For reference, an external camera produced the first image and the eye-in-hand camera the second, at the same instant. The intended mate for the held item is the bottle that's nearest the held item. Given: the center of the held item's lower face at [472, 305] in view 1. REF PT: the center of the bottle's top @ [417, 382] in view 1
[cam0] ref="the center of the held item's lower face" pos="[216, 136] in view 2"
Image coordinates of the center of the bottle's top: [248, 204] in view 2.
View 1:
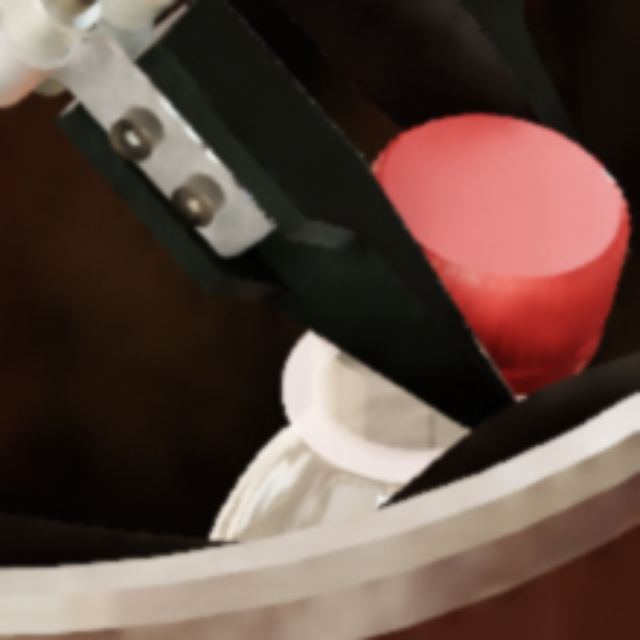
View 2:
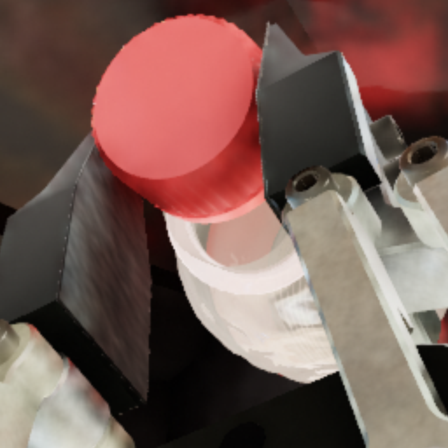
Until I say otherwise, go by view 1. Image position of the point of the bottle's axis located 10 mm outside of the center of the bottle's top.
[419, 320]
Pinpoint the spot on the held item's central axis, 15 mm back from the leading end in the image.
[497, 210]
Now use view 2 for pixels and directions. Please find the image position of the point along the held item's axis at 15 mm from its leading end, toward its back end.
[177, 102]
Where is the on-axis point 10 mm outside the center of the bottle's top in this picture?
[231, 194]
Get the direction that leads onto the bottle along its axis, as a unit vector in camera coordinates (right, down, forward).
[0.34, 0.27, 0.90]
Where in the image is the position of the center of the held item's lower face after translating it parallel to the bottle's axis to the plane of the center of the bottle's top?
[246, 159]
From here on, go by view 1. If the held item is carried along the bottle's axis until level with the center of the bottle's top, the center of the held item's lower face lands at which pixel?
[467, 416]
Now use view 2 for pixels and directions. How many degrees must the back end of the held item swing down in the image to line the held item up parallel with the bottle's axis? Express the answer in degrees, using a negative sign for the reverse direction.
8
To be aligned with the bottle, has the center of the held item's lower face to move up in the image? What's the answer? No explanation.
No
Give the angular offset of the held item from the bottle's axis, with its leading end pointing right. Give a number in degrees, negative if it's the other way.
5
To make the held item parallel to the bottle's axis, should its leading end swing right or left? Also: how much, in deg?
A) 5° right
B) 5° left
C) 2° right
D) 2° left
B
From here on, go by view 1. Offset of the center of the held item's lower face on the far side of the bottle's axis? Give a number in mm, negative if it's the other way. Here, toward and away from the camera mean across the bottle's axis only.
-5.8
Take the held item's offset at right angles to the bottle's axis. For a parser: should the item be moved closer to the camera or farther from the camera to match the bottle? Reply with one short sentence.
It should be moved farther from the camera.
